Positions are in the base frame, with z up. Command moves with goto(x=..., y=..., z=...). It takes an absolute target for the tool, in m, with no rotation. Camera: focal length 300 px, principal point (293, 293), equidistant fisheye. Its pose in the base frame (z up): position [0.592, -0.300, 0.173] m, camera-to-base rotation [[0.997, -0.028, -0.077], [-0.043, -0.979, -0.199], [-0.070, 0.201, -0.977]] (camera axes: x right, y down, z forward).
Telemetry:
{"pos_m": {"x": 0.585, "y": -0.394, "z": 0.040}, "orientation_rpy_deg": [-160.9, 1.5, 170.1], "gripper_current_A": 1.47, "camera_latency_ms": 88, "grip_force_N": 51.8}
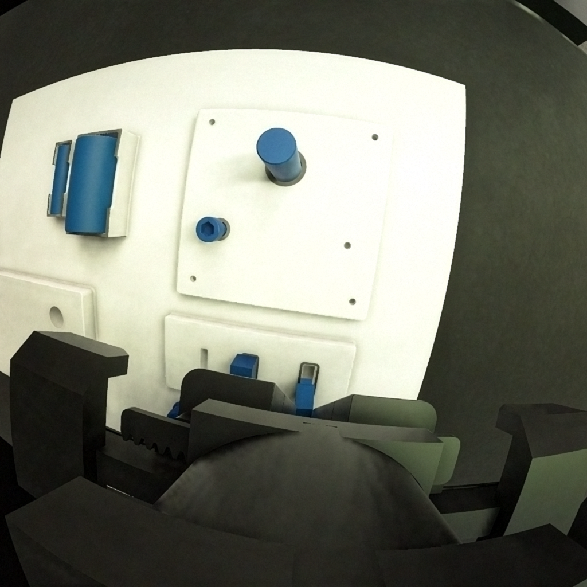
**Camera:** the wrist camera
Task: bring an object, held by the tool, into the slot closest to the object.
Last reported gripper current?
1.47 A
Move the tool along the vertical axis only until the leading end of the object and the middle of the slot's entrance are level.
goto(x=0.585, y=-0.394, z=0.037)
